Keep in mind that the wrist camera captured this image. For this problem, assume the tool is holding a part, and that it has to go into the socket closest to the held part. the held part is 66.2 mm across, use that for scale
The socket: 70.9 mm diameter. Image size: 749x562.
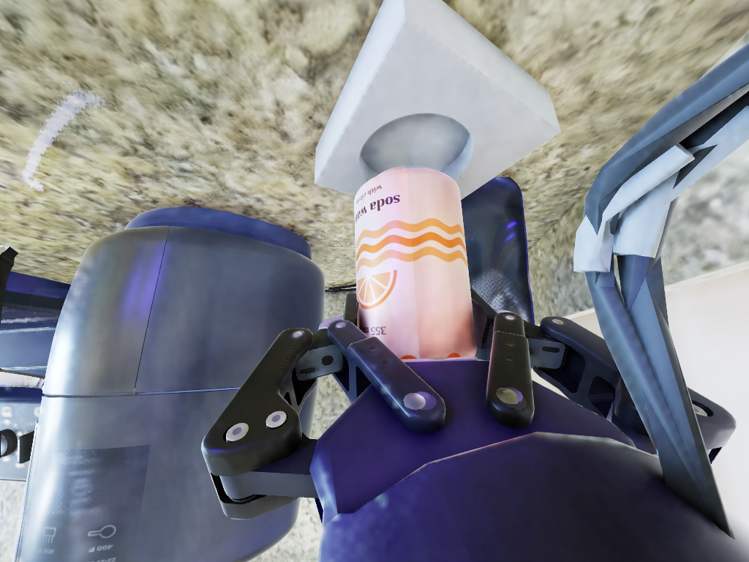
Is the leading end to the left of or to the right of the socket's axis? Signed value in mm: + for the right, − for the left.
-7.2
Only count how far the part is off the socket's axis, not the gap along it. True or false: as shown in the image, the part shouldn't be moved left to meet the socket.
True
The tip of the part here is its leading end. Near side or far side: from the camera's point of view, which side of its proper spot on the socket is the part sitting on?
Far side
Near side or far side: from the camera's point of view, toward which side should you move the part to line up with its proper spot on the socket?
Near side
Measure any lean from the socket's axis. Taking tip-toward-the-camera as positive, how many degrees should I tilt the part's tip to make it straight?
-6.7 degrees
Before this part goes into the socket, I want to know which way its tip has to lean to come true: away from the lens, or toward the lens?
Away from the lens
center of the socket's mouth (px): [414, 163]
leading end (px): [404, 186]
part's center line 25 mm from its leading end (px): [407, 222]
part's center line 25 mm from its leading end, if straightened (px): [407, 220]
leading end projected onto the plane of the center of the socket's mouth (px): [403, 170]
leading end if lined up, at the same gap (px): [415, 179]
